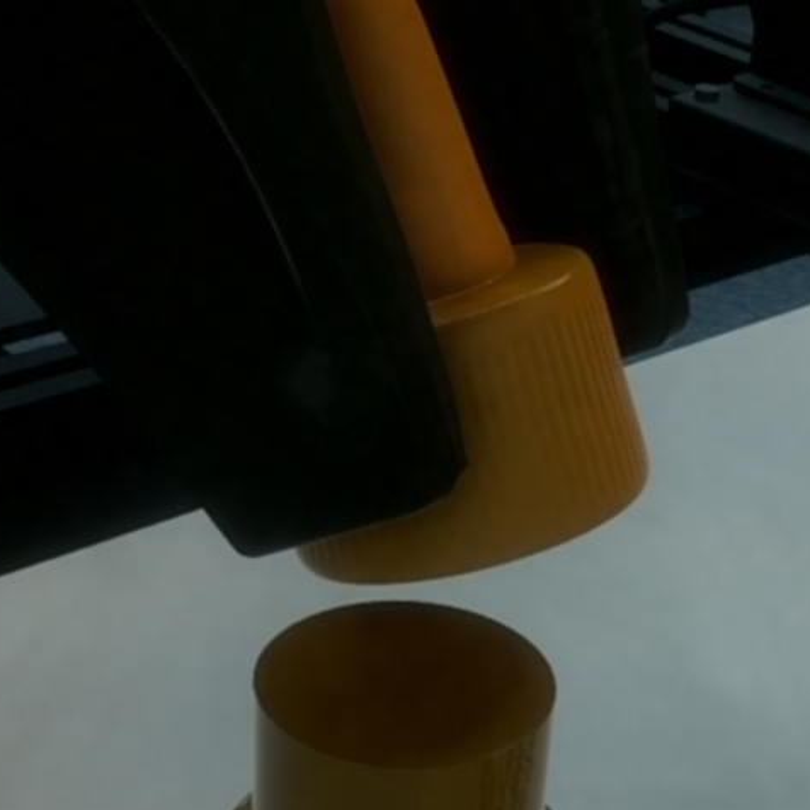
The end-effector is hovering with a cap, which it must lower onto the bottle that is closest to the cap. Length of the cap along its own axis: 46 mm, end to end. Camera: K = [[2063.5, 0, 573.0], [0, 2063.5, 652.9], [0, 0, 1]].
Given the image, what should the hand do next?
Tilt the cap's rear end 17° to the right and 11° toward the viewer, pivoting on its bottom. Shift the cap 5 mm to the left and 13 mm toward the viewer. Then push it straight on.
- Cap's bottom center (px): (474, 513)
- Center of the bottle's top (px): (405, 679)
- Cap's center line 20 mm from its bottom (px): (416, 290)
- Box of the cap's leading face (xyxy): [298, 449, 651, 586]
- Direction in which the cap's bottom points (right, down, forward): [0.22, 0.90, 0.37]
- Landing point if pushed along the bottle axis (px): (468, 599)
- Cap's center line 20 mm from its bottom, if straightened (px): (489, 299)
